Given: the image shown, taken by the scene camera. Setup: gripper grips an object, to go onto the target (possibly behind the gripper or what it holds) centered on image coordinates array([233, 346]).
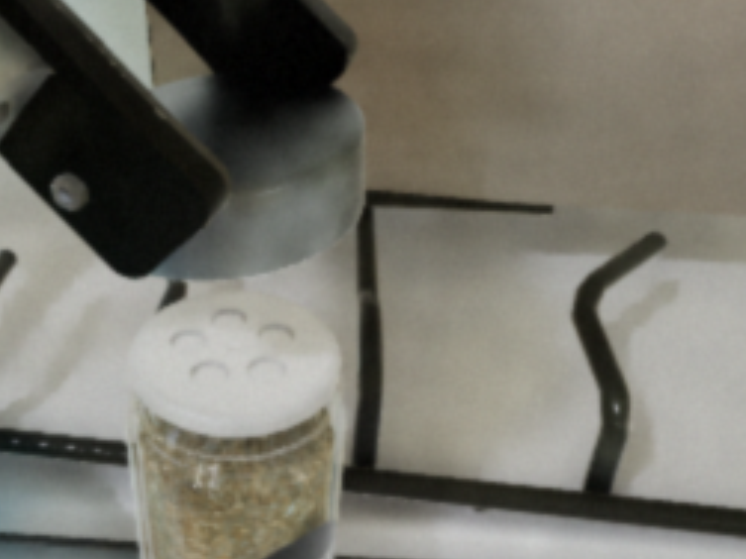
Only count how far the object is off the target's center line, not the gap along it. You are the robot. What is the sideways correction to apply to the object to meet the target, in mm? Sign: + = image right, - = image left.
+1.1 mm
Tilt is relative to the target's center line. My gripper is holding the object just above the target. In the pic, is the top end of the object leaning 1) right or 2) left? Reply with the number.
2
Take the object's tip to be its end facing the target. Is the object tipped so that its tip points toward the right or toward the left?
Its tip points toward the right.
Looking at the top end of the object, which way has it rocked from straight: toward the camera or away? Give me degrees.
Toward the camera, 3°
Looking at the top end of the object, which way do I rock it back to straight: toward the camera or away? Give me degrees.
Away from the camera, 3°
